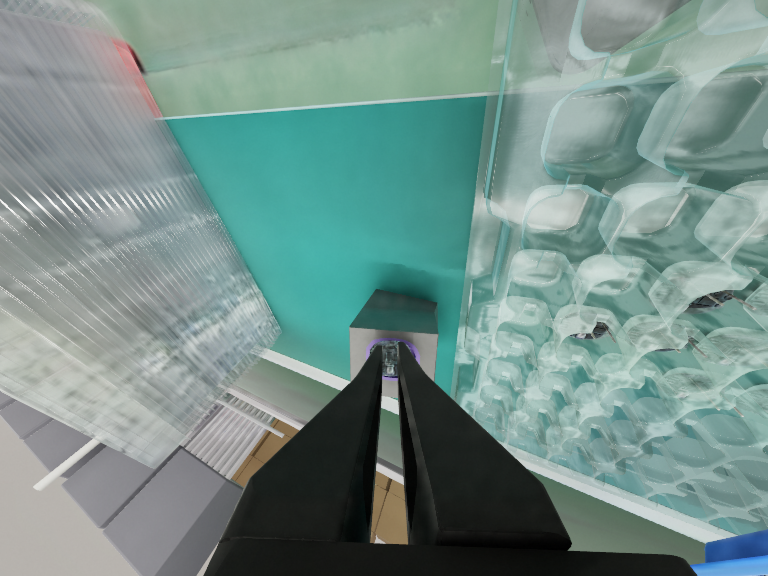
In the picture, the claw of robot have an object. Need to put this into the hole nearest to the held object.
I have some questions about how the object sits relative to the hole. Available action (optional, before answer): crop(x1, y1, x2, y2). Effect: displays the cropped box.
crop(350, 290, 450, 390)
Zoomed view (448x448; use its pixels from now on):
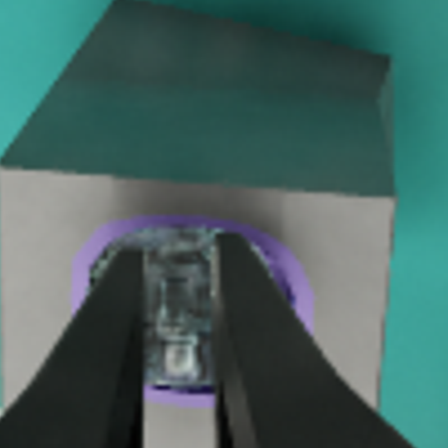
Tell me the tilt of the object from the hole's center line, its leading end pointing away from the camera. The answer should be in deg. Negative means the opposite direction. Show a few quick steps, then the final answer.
Leading end at (179, 305)
20 mm back along its center line: (179, 385)
If it were straight, that would be at (157, 407)
The difference has a component of 25.1 px towards the camera
At about 7.95 px/mm, that's 25.1 / 7.95 = 3.2 mm
Its back end leans asin(3.2 / 20) = 9° that way, so its leading end points away from the camera
So: 9
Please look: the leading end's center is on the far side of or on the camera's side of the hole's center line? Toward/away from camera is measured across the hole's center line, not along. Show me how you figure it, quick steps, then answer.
Leading end at (179, 305), hole at (187, 314)
Gap along the axis ≈ 8.1 mm
Pushed straight in, it lands at (186, 272)
Its miss has a component of 40.4 px towards the camera
Scale that way ≈ 6.51 px/mm
Offset = 40.4 / 6.51 = 6.2 mm
So: camera's side
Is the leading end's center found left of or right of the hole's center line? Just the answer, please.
left
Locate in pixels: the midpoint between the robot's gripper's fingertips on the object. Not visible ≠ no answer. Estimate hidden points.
(179, 284)
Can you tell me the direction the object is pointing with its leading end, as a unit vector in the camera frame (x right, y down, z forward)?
[0.03, -0.11, 0.99]
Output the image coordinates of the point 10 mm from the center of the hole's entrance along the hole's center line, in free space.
(179, 358)
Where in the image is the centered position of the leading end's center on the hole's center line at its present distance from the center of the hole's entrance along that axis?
(180, 349)
